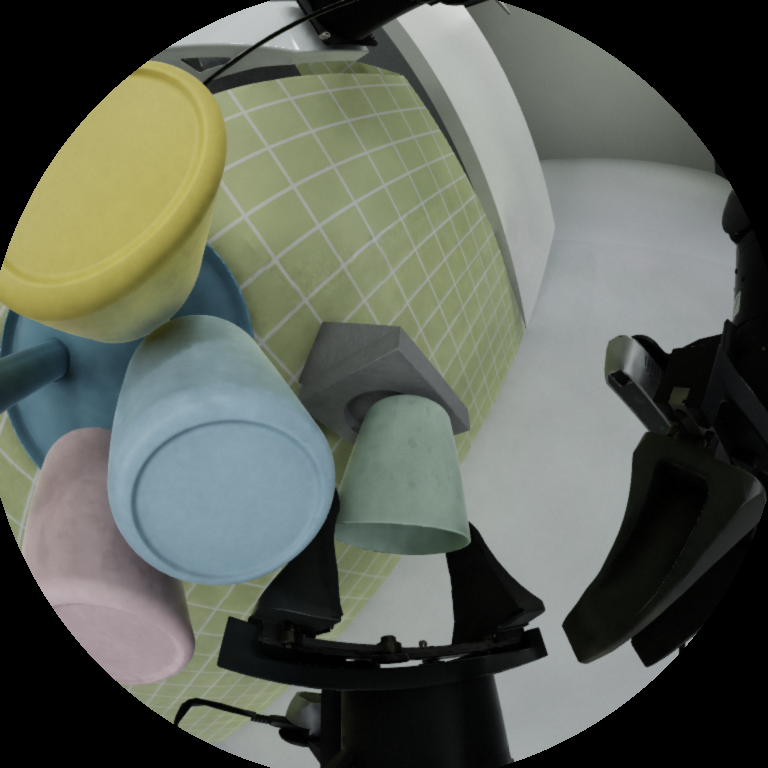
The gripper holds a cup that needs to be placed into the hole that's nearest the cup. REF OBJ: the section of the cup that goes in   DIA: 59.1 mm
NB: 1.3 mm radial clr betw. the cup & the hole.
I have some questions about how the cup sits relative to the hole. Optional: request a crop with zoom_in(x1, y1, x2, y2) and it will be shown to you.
zoom_in(260, 280, 550, 570)
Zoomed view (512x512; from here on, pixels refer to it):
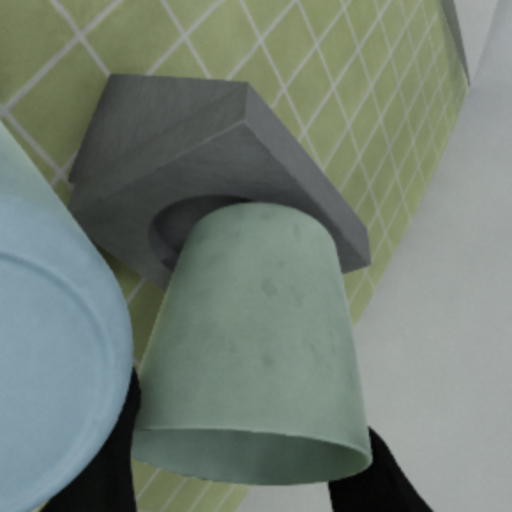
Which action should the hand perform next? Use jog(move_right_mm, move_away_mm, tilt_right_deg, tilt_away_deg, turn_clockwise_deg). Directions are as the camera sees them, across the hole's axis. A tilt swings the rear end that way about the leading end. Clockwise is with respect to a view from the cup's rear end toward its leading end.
jog(-14.4, 6.7, 0, 1, 0)
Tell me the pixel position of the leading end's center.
(260, 247)
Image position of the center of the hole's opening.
(223, 247)
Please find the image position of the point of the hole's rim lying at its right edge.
(300, 253)
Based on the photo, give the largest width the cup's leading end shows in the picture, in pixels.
141
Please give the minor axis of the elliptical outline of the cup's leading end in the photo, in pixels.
86
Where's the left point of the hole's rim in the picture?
(147, 239)
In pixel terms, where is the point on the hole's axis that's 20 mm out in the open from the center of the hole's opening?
(218, 289)
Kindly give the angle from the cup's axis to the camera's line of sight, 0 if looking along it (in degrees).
52
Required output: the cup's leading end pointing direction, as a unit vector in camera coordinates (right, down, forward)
[0.11, -0.71, 0.70]
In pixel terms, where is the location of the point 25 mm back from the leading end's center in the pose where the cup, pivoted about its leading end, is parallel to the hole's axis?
(257, 303)
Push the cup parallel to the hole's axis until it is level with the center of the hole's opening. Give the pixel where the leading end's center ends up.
(260, 239)
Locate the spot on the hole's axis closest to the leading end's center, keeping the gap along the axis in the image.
(222, 254)
